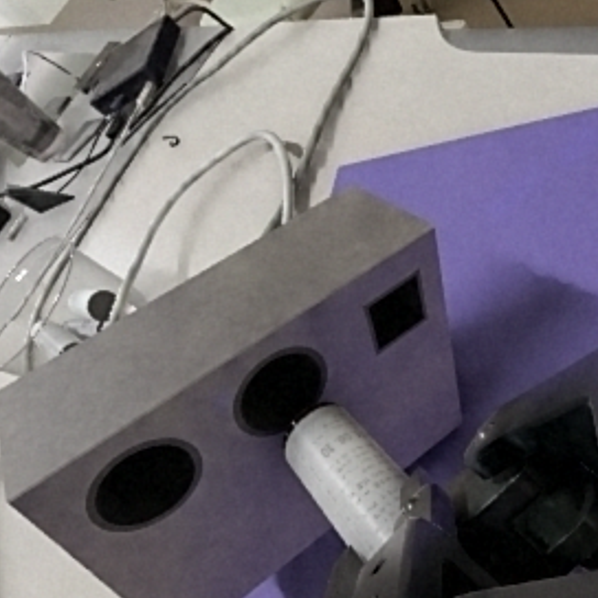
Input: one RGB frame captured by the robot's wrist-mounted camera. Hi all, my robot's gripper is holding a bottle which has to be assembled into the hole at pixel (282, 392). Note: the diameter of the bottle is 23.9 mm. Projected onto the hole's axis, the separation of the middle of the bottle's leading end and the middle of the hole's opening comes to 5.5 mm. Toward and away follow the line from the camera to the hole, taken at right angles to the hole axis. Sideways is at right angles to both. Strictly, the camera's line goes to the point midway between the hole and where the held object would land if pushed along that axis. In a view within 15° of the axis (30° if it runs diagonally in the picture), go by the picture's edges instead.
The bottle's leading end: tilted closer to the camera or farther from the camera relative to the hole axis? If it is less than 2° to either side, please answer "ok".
ok
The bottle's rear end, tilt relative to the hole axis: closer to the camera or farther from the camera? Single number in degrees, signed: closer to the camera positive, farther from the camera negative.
0
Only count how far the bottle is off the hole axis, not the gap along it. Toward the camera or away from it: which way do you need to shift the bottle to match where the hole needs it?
Toward
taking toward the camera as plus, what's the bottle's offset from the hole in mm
-16.3 mm
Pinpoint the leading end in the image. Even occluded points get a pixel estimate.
[312, 429]
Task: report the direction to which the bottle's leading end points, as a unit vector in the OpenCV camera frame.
[-0.51, -0.40, 0.76]
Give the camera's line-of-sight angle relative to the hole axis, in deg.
49
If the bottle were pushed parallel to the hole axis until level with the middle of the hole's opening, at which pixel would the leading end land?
[303, 418]
